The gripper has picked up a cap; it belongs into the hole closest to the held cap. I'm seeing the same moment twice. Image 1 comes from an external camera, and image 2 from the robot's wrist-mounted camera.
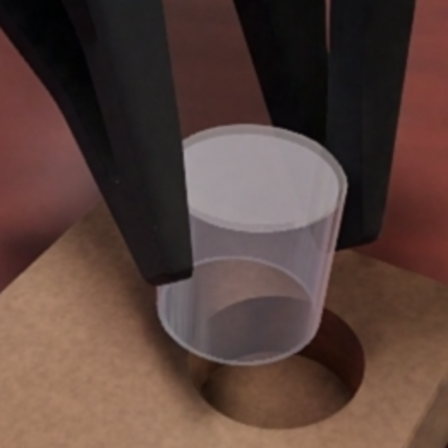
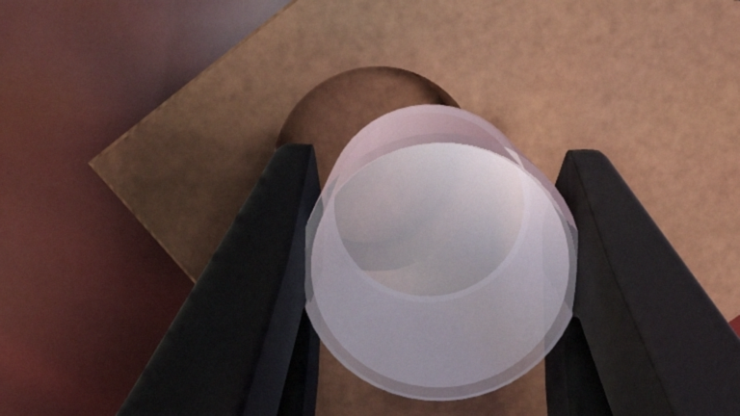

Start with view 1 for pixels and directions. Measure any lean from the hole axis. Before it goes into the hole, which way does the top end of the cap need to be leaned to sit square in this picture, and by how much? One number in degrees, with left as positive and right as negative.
5.3°
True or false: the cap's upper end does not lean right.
false
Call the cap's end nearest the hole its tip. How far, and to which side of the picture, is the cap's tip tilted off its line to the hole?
5.3° to the left
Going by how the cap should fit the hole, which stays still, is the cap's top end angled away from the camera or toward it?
The top end is angled 3.4 degrees away from the camera.
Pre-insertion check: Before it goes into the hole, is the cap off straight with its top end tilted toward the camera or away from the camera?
Its top end is tilted 3.4° away from the camera.
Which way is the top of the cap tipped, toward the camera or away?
away
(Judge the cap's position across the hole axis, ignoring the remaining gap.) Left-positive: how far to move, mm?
-5.8 mm
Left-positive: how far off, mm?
5.8 mm
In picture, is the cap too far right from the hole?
No
